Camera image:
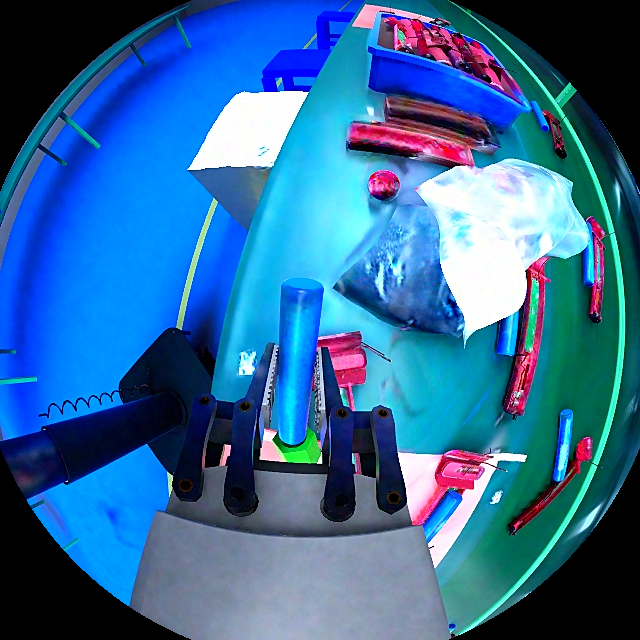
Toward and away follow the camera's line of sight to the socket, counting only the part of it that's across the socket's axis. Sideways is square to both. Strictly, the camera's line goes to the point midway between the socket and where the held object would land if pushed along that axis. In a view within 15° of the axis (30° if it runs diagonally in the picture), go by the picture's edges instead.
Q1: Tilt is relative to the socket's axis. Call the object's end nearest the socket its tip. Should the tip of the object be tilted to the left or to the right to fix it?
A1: The tip should be tilted to the right.
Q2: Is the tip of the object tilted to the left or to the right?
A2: The tip is tilted to the left.
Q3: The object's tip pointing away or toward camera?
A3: away
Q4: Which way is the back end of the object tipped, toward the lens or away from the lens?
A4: Toward the lens
